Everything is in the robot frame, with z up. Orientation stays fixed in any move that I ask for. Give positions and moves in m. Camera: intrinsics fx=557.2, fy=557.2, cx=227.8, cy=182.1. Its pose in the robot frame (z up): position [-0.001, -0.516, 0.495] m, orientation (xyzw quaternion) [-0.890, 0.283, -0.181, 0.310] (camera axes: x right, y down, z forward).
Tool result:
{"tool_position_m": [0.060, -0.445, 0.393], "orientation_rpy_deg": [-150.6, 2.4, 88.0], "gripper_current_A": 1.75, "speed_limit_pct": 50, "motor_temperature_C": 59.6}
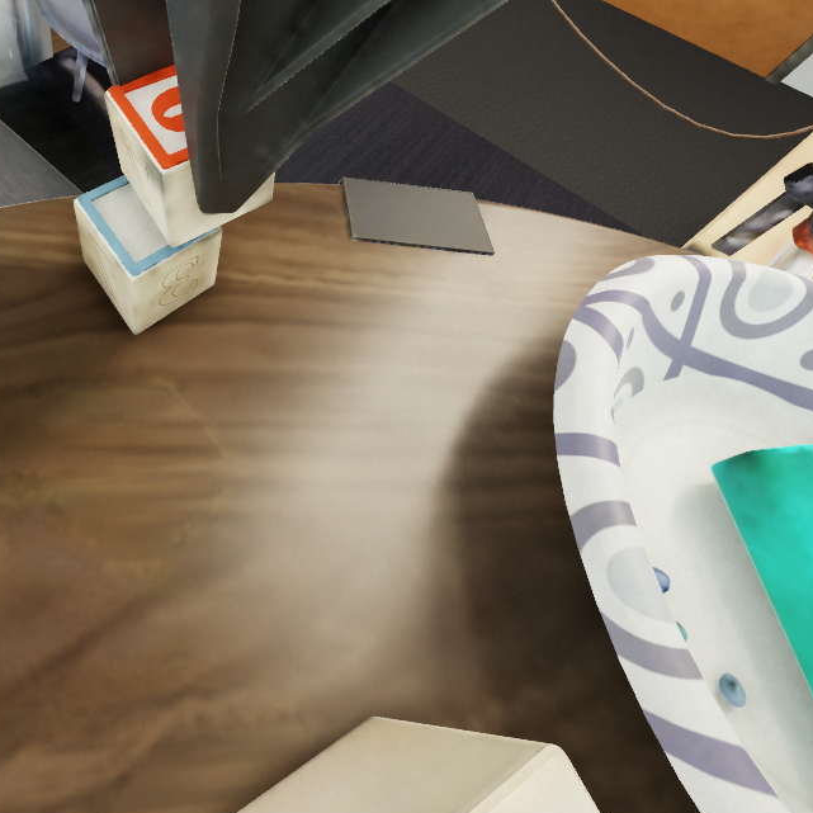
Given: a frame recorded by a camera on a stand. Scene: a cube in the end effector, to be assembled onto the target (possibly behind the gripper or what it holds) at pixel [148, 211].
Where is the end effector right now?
[0.060, -0.445, 0.393]

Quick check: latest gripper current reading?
1.75 A

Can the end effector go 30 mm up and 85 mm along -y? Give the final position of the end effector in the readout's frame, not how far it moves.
[0.060, -0.530, 0.423]
